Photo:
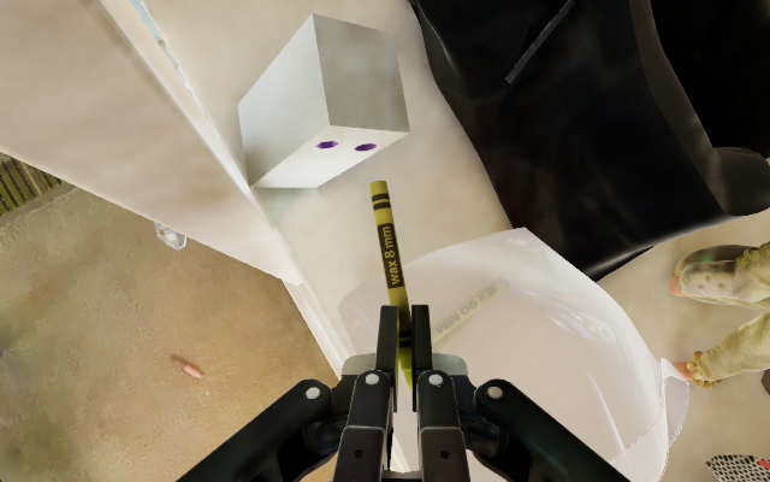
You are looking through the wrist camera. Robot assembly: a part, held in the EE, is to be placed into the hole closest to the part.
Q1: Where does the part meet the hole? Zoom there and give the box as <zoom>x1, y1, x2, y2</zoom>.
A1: <zoom>310, 110, 450, 250</zoom>
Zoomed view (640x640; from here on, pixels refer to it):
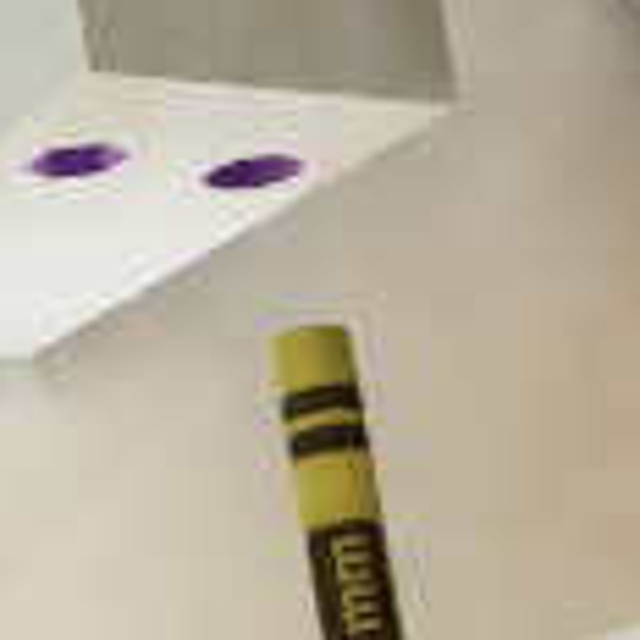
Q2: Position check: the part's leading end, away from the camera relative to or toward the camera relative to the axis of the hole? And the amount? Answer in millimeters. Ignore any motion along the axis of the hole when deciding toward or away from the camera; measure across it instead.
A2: away, 0.7 mm
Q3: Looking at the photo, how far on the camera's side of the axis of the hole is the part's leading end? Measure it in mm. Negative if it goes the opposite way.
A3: -0.7
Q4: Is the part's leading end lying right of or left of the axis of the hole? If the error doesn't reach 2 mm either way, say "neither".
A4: right
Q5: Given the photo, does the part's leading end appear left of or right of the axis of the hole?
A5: right
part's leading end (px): (309, 336)
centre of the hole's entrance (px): (253, 173)
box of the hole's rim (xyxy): [204, 156, 302, 190]
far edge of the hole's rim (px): (256, 188)
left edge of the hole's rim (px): (204, 181)
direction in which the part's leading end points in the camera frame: [-0.17, -0.97, 0.17]
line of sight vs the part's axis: 73°
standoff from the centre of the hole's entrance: 16.9 mm
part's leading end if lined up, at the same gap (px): (280, 339)
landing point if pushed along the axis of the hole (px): (282, 170)
